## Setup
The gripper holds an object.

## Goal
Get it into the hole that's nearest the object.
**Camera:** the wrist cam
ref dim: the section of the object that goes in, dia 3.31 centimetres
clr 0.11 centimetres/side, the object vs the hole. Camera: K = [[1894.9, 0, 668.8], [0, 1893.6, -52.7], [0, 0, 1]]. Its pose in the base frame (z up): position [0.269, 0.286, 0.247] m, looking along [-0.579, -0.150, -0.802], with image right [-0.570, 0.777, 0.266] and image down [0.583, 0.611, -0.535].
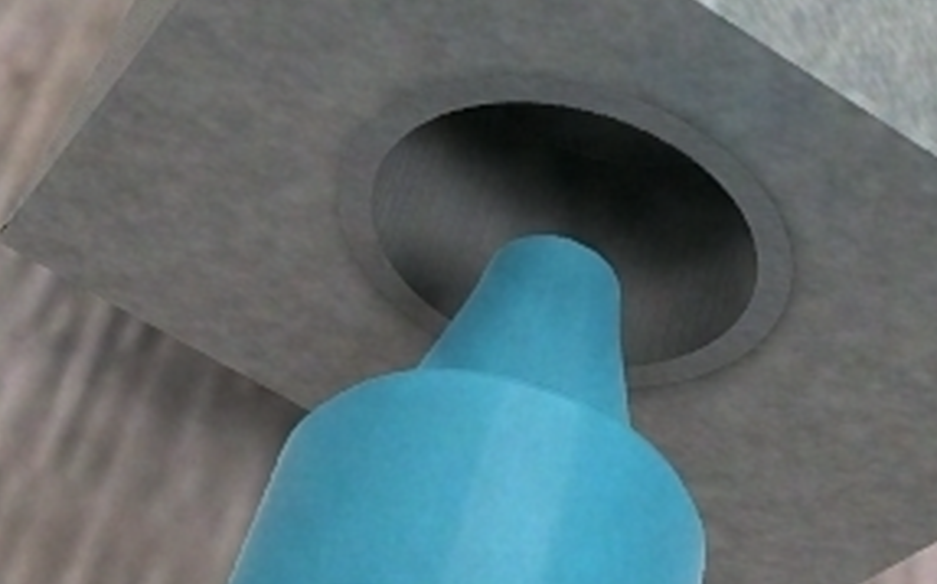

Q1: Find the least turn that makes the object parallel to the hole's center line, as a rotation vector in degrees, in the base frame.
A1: [-2, 4, 0]

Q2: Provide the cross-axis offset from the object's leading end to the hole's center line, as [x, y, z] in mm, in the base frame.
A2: [0.4, 0.1, -1.9]

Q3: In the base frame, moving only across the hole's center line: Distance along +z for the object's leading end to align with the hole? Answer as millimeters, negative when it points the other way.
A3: -1.9

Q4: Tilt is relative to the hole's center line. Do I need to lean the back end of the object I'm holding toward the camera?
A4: No.

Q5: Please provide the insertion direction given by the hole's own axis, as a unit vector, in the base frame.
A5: [-0.91, -0.37, -0.21]

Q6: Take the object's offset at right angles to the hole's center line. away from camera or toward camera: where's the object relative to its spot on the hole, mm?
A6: toward camera, 1.9 mm

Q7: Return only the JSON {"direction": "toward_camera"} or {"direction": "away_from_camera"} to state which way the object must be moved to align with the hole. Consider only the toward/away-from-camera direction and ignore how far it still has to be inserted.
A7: {"direction": "away_from_camera"}

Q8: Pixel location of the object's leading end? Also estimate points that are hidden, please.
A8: [556, 275]

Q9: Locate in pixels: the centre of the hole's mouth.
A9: [562, 243]

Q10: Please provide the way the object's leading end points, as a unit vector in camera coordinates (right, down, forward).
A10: [0.15, -0.59, 0.80]

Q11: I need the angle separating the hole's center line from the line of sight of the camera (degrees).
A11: 51

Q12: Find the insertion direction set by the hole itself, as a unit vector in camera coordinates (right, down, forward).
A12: [0.18, -0.64, 0.75]

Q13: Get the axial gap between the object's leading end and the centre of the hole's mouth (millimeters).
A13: 5.2

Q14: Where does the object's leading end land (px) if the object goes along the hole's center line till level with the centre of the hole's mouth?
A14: [568, 230]

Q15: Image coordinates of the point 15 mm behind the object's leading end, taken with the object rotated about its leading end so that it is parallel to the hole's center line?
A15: [515, 418]
